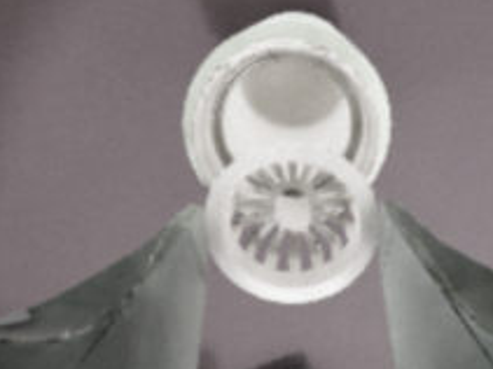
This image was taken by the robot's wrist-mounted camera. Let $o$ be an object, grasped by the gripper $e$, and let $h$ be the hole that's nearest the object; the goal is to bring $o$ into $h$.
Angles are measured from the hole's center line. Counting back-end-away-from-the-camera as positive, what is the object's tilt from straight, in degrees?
4 degrees
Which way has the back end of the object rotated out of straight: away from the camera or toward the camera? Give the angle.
Away from the camera, 4°
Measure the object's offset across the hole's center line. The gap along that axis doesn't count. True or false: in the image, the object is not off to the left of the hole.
True
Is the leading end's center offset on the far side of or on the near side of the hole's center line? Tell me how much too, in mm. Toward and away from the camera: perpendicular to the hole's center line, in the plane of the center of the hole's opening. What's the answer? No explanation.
16 mm to the far side
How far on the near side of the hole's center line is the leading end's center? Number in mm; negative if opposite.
-16
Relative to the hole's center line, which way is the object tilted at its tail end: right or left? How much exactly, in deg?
0°
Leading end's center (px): (293, 200)
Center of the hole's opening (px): (284, 139)
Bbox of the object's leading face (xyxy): [235, 145, 351, 252]
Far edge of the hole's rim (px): (277, 224)
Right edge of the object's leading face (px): (351, 205)
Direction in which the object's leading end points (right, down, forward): [-0.03, -0.31, 0.95]
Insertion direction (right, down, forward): [-0.03, -0.24, 0.97]
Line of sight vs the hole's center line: 13°
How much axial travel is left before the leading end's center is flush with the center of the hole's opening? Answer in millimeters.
Unclear when looking along the axis: about 0 to 14 mm. A look from the side would settle it.
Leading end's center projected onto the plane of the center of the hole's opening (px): (293, 196)
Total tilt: 4°
